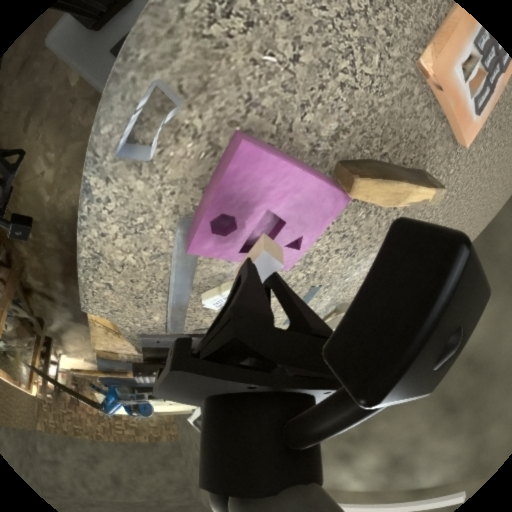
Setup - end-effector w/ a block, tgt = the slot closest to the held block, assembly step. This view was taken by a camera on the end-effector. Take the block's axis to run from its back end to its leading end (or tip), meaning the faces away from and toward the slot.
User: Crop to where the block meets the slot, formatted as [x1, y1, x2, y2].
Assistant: [200, 190, 300, 290]
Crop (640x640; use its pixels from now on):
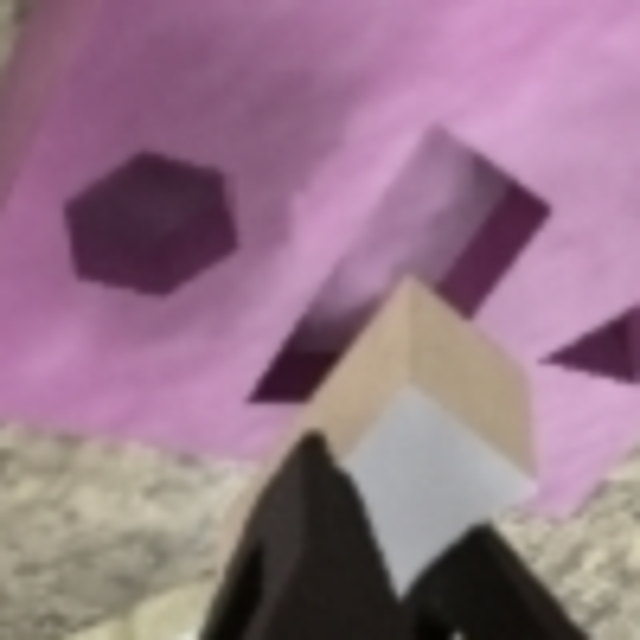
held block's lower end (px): (380, 436)
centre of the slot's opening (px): (406, 292)
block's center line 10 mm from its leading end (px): (378, 496)
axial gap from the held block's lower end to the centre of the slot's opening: 0.0223 m
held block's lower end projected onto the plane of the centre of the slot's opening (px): (337, 312)
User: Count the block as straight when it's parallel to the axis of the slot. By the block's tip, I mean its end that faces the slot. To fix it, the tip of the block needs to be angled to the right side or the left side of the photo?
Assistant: It needs to be angled to the left side.
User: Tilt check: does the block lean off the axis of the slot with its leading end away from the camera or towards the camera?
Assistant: away
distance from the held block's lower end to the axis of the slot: 0.0097 m
